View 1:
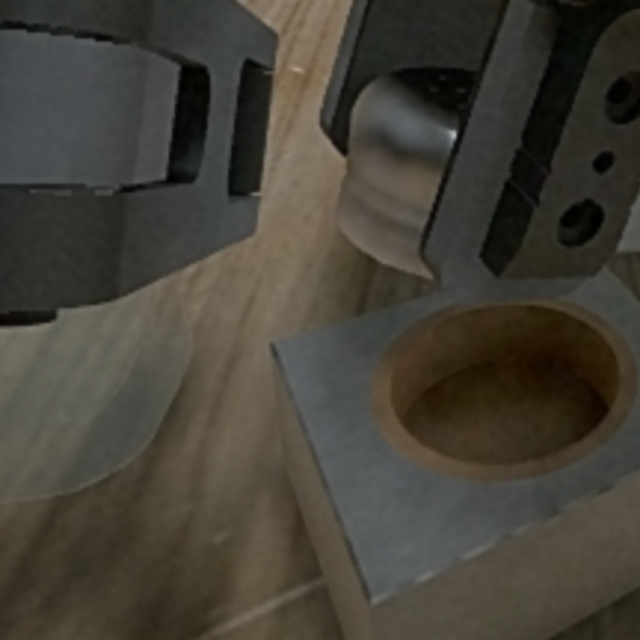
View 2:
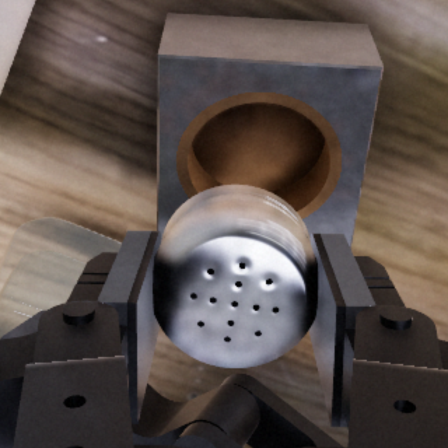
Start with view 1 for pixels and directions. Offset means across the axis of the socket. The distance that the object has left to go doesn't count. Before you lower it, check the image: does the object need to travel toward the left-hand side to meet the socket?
No
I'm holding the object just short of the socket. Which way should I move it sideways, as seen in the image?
Right.
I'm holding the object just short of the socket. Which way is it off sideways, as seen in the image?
Left.
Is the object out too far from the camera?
Yes
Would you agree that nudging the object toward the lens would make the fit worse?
No
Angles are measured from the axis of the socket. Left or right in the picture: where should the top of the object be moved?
Left
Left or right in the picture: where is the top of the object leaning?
Right
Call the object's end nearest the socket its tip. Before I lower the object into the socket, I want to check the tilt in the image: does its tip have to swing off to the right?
Yes
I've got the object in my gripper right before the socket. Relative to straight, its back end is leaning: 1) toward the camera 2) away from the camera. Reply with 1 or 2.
2
